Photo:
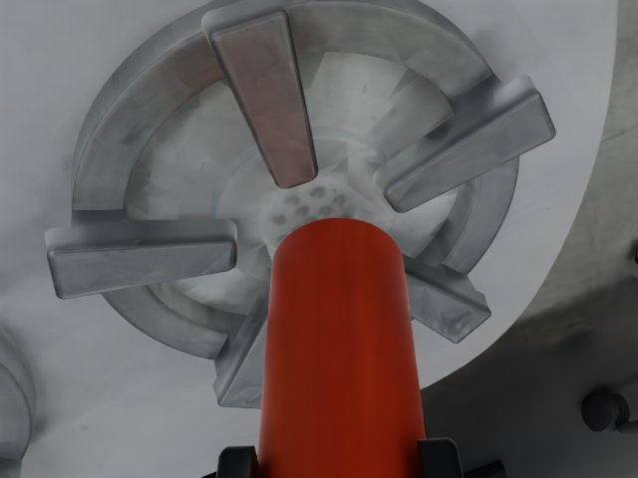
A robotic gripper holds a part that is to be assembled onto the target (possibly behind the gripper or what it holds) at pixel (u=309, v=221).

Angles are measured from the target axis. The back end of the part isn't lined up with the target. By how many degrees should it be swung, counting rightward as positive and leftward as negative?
+12°
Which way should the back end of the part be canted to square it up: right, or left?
It should be canted right.
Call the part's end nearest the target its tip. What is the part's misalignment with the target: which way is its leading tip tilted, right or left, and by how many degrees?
Right, 12 degrees
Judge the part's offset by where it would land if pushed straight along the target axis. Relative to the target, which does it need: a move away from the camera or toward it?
toward
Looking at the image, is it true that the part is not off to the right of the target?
No
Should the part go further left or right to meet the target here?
left
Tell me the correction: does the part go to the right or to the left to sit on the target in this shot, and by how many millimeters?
To the left, 3.2 millimeters
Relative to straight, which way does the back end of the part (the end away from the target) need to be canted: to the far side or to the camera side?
Far side
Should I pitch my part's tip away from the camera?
No.
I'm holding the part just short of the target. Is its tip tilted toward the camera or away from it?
Away from the camera.
